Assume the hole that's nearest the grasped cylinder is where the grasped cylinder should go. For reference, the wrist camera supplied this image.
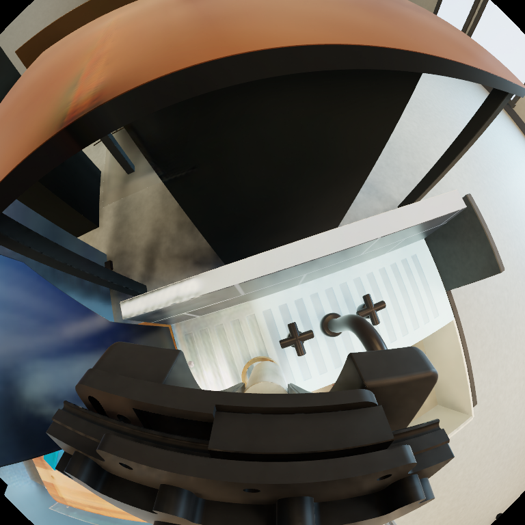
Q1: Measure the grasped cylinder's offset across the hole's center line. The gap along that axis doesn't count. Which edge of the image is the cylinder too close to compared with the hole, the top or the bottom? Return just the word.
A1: top
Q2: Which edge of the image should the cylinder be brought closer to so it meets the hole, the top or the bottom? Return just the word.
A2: bottom
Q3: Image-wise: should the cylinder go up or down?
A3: Down
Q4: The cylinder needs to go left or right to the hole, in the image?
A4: Left
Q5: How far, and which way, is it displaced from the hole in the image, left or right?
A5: 5.4 mm right
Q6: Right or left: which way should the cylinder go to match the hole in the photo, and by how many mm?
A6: Left, 5.4 mm
